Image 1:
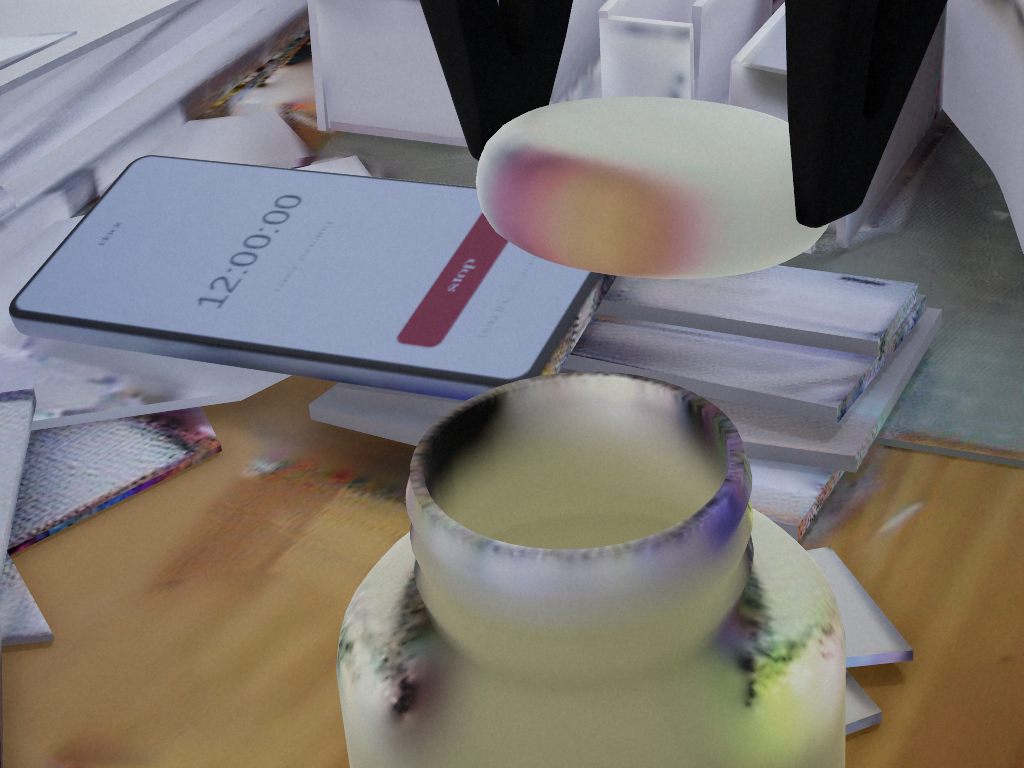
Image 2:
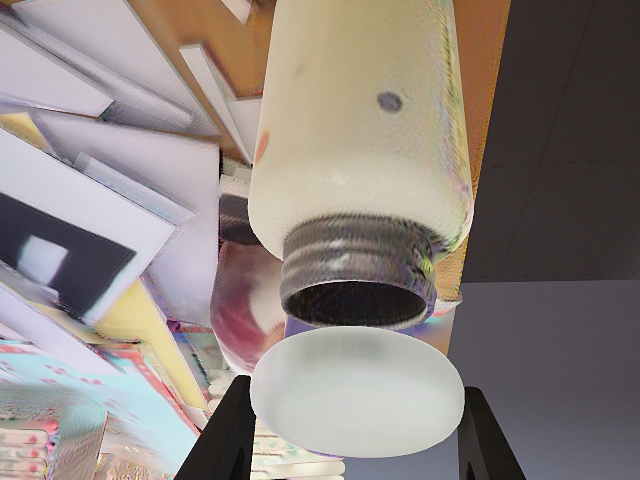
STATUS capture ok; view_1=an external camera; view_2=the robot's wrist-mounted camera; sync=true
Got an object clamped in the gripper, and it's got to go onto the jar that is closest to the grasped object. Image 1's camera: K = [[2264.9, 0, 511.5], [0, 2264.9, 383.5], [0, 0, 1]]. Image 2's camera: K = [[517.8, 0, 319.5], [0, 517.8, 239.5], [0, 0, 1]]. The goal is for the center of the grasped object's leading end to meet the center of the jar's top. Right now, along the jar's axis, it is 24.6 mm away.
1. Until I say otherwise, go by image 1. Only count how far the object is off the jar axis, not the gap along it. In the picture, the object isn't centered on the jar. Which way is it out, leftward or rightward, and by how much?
Rightward, 12.6 mm

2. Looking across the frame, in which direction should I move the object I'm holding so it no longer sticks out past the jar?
To the left.

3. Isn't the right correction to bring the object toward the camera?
Yes

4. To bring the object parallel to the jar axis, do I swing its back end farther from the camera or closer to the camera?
Closer
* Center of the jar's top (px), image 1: [576, 459]
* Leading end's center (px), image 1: [652, 234]
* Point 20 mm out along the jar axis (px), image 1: [568, 337]
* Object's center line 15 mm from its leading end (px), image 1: [658, 131]
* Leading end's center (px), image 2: [356, 368]
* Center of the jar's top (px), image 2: [357, 309]
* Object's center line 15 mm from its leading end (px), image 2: [354, 429]
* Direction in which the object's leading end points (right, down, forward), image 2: [0.08, -0.76, 0.64]
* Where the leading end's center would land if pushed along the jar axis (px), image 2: [358, 278]
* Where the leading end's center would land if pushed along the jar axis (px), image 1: [659, 380]
